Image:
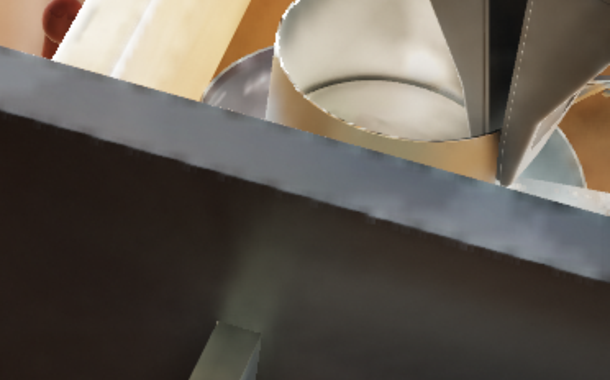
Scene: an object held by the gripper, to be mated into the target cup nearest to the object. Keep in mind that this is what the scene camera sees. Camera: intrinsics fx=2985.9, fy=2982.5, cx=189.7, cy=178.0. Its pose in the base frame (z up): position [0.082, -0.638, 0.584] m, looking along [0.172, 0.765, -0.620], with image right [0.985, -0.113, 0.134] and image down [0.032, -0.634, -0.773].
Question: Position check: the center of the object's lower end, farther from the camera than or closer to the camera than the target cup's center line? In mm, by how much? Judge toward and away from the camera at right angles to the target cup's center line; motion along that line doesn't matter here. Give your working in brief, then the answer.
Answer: Leading end at [387, 157], target cup at [389, 158]
Gap along the axis ≈ 5.9 mm
Pushed straight in, it lands at [382, 179]
Its miss has a component of 21.6 px closer to the camera
Scale that way ≈ 2.84 px/mm
Offset = 21.6 / 2.84 = 7.6 mm
=> 7.6 mm closer
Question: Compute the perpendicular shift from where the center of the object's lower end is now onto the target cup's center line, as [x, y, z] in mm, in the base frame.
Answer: [2.7, 7.1, 0.0]
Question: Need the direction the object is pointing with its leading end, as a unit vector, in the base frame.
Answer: [0.04, 0.07, -1.00]
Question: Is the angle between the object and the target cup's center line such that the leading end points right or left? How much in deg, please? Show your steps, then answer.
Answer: Leading end at [387, 157]
30 mm back along its center line: [408, 50]
If it were straight, that would be at [412, 44]
The difference has a component of 3.0 px left
At about 4.88 px/mm, that's 3.0 / 4.88 = 0.6 mm
Its top leans asin(0.6 / 30) = 1° that way, so its leading end points right
=> 1° right
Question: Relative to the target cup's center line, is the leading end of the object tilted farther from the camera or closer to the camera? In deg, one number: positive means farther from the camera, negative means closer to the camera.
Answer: 5
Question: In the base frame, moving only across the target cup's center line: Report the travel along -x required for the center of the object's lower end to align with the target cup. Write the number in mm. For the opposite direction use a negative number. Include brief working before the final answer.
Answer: Move right ≈ 0.4 mm, along [0.95, -0.30, 0.00]
Move farther from the camera ≈ 7.6 mm, along [0.30, 0.95, 0.00]
x: 0.4 × 0.95 + 7.6 × 0.3 = 2.7 mm
=> -2.7
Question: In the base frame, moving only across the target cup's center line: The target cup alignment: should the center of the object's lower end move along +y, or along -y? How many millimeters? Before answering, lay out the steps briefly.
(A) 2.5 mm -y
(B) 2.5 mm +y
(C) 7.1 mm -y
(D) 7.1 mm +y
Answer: Move right ≈ 0.4 mm, along [0.95, -0.30, 0.00]
Move farther from the camera ≈ 7.6 mm, along [0.30, 0.95, 0.00]
y: 0.4 × -0.3 + 7.6 × 0.95 = 7.1 mm
=> D
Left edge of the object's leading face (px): [266, 132]
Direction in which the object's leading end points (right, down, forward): [-0.10, 0.73, 0.68]
